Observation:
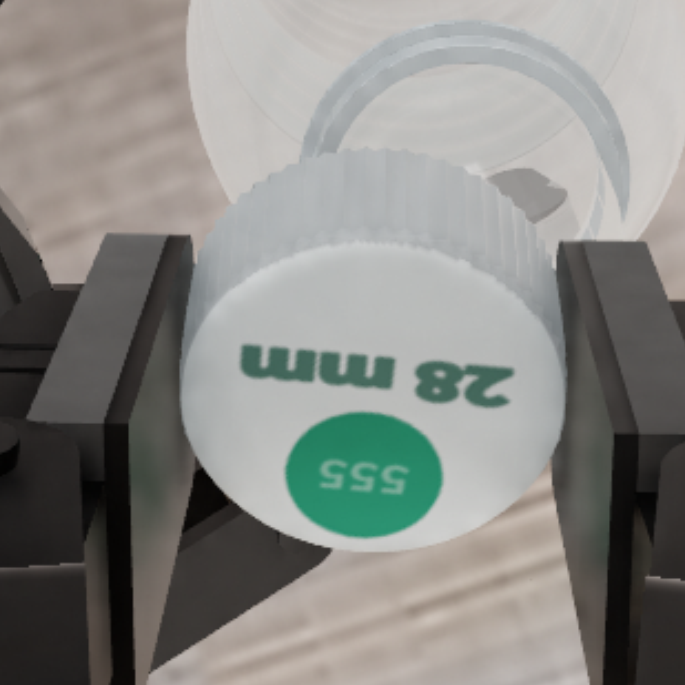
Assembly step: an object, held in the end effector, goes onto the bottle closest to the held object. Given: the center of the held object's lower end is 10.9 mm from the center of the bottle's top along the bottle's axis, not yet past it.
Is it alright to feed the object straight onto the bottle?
No. Swing the object's back end 3° right and 12° to the near side, pivoting on its leading end. Move the object 9 mm right and 1 mm to the near side. Then slide it straight on.
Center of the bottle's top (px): (475, 242)
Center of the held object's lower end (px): (373, 308)
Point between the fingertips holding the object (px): (371, 380)
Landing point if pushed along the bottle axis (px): (371, 262)
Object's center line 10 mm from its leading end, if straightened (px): (375, 355)
